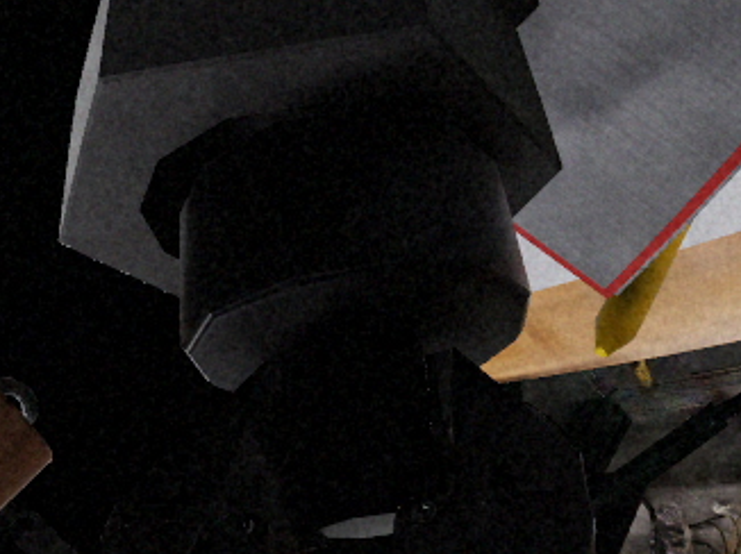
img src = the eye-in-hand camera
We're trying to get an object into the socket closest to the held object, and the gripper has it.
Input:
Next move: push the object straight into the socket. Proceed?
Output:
Not yet. Shift the object 7 mm left and 4 mm away from the camera. Then guide it straight in.
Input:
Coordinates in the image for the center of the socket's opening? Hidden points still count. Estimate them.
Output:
(304, 210)
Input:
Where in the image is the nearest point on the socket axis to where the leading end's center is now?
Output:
(305, 219)
